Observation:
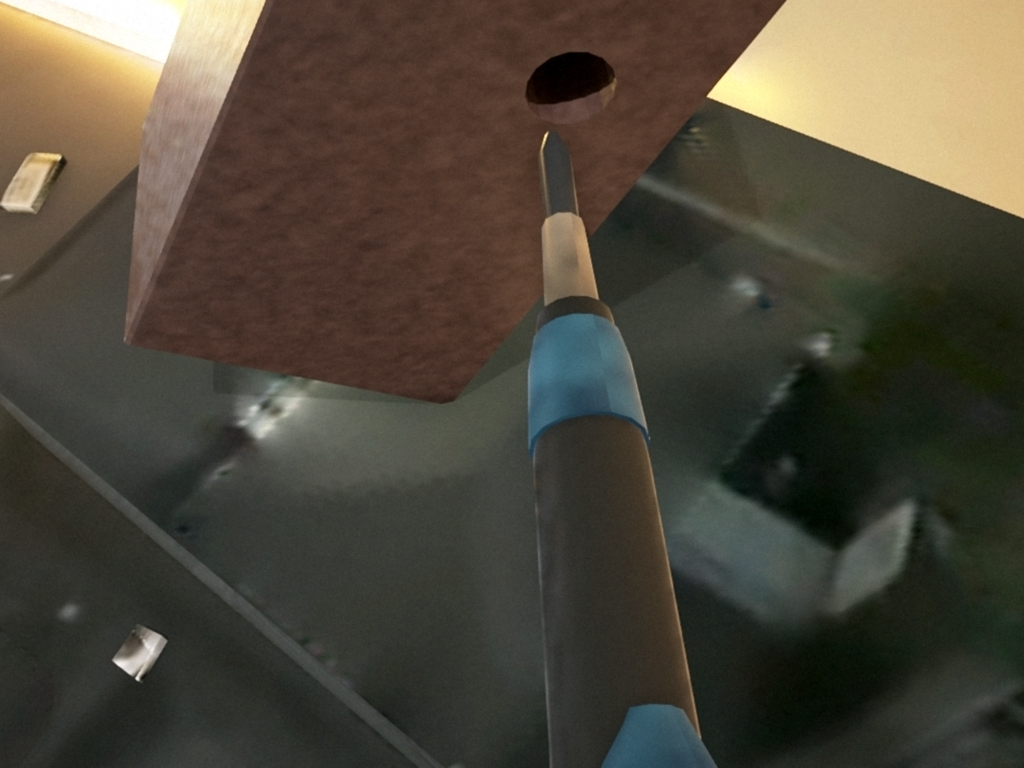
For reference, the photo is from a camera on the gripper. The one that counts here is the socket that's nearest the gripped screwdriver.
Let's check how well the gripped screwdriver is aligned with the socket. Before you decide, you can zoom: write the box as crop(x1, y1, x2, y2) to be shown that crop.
crop(310, 0, 730, 420)
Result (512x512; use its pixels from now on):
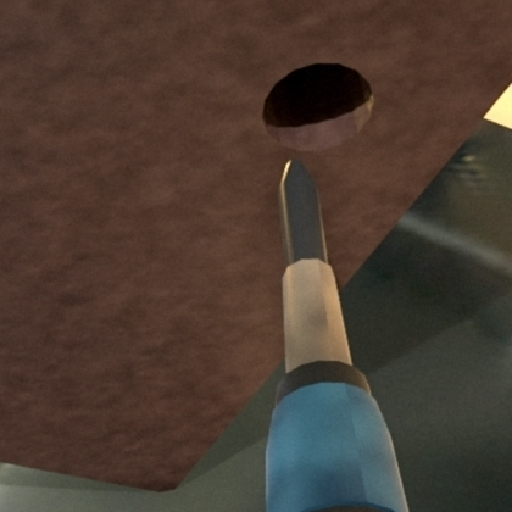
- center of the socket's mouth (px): [317, 108]
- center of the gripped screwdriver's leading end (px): [294, 165]
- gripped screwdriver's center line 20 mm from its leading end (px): [312, 308]
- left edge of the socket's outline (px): [262, 122]
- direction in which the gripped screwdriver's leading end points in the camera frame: [-0.05, -0.78, 0.62]
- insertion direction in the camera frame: [-0.13, -0.82, 0.56]
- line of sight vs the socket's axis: 42°
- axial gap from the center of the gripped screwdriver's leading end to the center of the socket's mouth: 9 mm
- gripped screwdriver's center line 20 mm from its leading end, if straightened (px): [327, 318]
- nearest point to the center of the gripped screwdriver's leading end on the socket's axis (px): [332, 170]
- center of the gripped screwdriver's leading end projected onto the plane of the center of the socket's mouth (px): [281, 103]
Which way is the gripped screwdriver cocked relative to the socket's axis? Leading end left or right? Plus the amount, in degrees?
3° right
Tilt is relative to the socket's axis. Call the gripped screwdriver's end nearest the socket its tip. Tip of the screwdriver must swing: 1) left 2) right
1
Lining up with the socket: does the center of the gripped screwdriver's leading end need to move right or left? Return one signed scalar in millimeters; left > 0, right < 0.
-4
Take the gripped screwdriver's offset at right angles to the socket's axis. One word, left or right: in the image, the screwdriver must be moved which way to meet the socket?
right
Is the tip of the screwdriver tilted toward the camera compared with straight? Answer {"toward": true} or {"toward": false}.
{"toward": false}
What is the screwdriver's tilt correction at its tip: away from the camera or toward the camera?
The tip needs 5° toward the camera.
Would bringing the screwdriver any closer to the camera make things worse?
Yes
